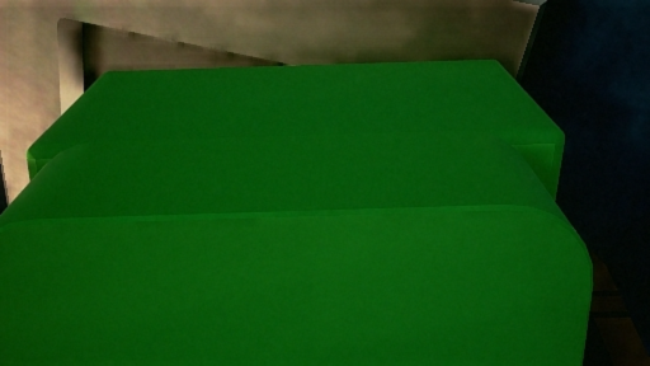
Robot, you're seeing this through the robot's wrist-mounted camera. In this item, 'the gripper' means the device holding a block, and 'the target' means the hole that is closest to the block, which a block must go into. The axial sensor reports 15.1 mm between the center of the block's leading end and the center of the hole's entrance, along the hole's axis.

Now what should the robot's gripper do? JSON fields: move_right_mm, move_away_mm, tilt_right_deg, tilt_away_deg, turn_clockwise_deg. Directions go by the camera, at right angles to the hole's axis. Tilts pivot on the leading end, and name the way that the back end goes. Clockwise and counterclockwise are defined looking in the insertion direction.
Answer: {"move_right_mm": -17.4, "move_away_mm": 10.6, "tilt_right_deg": -5, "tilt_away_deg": 16, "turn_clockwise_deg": 10}
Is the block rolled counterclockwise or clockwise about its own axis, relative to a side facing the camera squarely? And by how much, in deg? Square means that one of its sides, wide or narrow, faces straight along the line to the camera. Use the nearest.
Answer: 4.5° counterclockwise
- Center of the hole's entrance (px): (218, 190)
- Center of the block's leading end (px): (299, 233)
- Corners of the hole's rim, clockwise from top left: (41, 13), (416, 90), (358, 331), (68, 266)
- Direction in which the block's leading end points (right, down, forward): [-0.01, -0.40, 0.92]
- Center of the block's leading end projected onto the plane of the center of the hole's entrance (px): (314, 184)
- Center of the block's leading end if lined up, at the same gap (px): (195, 238)
